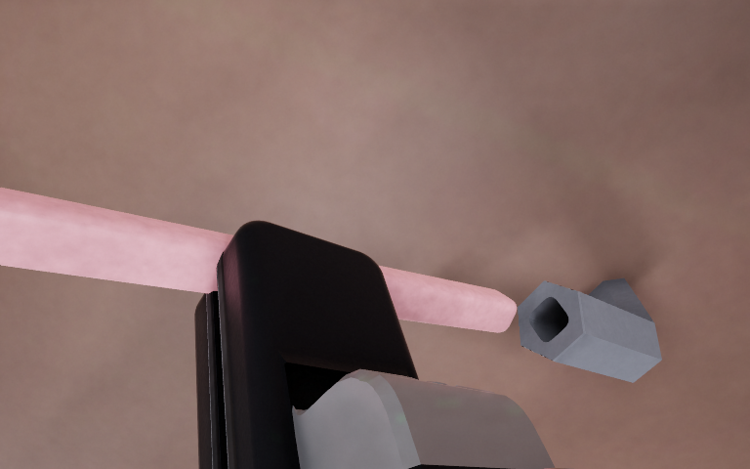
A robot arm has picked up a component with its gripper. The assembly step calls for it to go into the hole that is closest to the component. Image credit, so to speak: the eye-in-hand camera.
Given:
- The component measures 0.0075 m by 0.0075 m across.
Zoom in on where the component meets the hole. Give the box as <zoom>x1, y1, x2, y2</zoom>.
<zoom>410, 220, 650, 460</zoom>
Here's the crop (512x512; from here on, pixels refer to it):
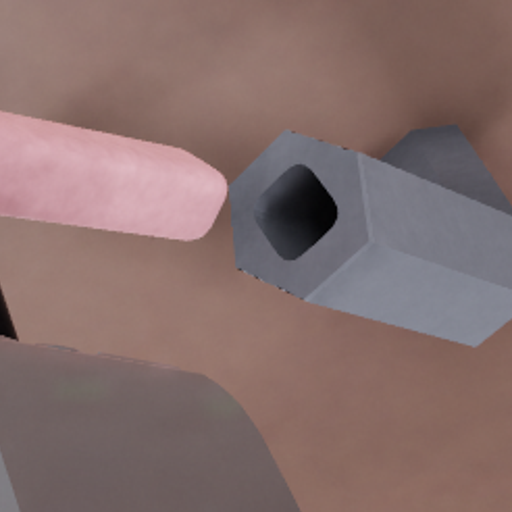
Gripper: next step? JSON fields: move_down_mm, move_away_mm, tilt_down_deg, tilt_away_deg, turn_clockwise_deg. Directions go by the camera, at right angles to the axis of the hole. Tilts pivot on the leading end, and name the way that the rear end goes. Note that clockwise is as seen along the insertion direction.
{"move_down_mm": -1.6, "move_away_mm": -2.9, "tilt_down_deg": -5, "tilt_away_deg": 5, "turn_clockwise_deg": 20}
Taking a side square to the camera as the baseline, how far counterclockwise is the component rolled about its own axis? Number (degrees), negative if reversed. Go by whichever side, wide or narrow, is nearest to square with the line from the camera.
-20.6
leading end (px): (199, 196)
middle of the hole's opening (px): (294, 211)
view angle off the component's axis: 35.4°
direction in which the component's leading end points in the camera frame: [0.75, 0.20, 0.63]
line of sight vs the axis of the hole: 35.8°
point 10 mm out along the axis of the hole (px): (232, 190)
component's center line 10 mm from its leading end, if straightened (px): (129, 173)
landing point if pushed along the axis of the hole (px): (266, 218)
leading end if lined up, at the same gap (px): (227, 188)
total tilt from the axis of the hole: 7.2°
